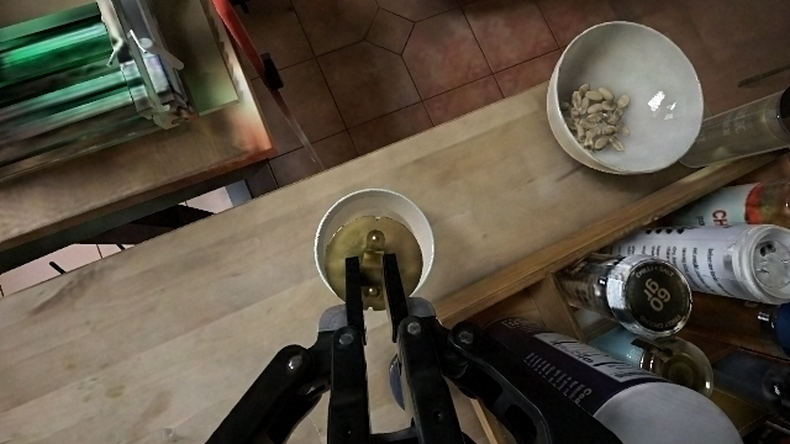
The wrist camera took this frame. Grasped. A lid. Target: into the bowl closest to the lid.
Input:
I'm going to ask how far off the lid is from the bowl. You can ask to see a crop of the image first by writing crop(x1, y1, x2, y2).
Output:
crop(220, 170, 450, 400)
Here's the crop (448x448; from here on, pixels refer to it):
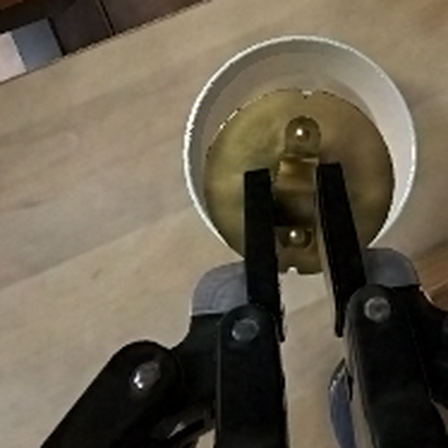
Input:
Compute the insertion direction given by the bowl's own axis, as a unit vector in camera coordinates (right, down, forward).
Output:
[-0.07, 0.10, 0.99]
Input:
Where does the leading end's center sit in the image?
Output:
(299, 182)
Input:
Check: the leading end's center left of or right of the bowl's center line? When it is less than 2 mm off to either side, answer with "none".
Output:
none
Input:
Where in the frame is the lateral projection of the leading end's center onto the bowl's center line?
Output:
(302, 149)
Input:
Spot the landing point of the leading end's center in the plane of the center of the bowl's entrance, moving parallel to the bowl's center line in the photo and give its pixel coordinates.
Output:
(299, 178)
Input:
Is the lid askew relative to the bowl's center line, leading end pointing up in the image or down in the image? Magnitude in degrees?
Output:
12° up
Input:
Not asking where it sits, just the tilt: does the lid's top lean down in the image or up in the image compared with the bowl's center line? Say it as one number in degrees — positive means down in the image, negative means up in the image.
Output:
12
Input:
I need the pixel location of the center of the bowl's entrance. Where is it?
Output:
(302, 150)
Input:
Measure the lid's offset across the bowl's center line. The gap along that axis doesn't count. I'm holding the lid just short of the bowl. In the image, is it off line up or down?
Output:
down
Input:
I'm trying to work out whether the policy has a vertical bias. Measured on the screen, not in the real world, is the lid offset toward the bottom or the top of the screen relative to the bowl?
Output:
Bottom
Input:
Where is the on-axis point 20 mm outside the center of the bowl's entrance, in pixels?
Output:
(302, 149)
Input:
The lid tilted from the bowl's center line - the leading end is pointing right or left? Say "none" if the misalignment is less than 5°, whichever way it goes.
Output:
none
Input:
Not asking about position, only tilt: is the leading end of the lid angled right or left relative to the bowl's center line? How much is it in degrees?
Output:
2° right
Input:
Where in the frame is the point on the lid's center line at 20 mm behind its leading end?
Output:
(296, 201)
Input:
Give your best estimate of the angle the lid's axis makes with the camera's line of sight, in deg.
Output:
15
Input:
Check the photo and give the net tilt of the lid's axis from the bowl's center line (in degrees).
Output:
12
